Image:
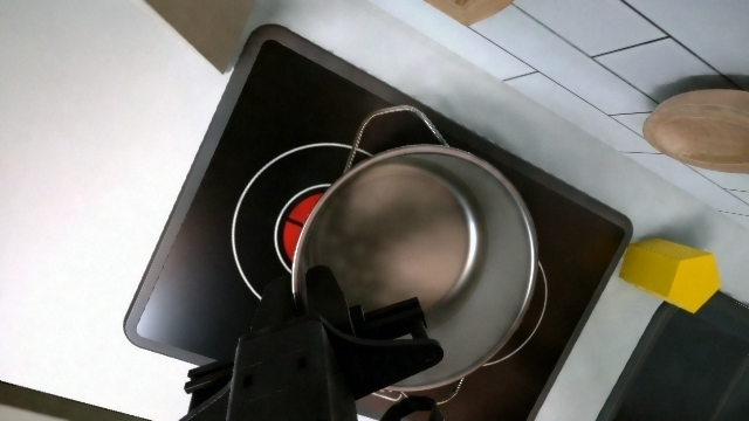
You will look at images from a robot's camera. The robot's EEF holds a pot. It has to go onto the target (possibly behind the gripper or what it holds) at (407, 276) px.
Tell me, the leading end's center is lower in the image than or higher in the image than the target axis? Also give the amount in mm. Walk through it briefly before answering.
Leading end at (395, 246), target at (407, 276)
Gap along the axis ≈ 3.4 mm
Pushed straight on, it lands at (394, 245)
Its miss has a component of 32.6 px up in the image
Scale that way ≈ 1.58 px/mm
Offset = 32.6 / 1.58 = 20.6 mm
So: Higher, 20.6 mm

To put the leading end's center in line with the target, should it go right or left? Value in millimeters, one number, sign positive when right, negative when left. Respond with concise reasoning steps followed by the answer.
Leading end at (395, 246), target at (407, 276)
Gap along the axis ≈ 3.4 mm
Pushed straight on, it lands at (394, 245)
Its miss has a component of 13.9 px left
Scale that way ≈ 1.59 px/mm
Offset = 13.9 / 1.59 = 8.7 mm
So: +8.7

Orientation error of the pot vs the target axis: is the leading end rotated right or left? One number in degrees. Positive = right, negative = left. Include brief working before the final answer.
Leading end at (395, 246)
50 mm back along its center line: (421, 273)
If it were straight, that would be at (422, 274)
The difference has a component of 1.3 px left
At about 2.02 px/mm, that's 1.3 / 2.02 = 0.6 mm
Its back end leans asin(0.6 / 50) = 1° that way, so its leading end points right
So: +1

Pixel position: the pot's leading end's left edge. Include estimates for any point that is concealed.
(313, 250)

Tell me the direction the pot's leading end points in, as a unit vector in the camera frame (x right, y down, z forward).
[-0.19, -0.17, 0.97]

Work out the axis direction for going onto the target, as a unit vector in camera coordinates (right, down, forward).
[-0.21, -0.18, 0.96]

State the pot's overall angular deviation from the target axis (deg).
1°
